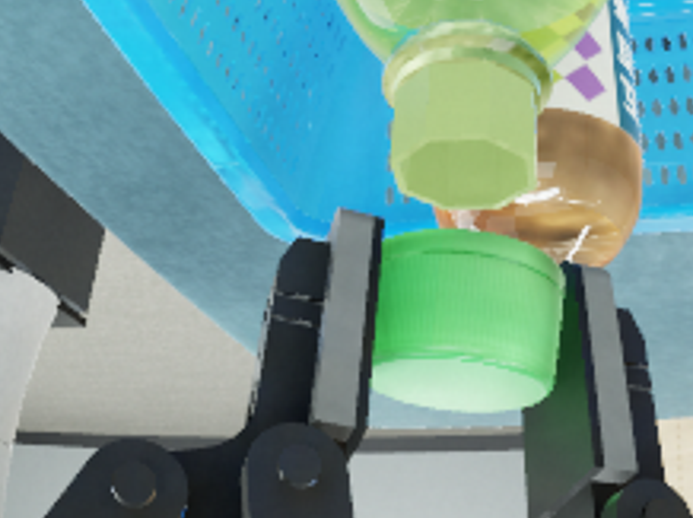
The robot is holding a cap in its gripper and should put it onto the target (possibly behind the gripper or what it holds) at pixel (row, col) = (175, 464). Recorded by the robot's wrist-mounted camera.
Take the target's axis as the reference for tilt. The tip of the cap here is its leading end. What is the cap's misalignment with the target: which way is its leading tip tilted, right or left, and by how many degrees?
Right, 3.5 degrees

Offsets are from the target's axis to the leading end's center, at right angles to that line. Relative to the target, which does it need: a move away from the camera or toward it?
away

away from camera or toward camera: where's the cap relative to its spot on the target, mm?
toward camera, 1.8 mm

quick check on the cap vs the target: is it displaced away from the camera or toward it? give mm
toward the camera, 1.8 mm
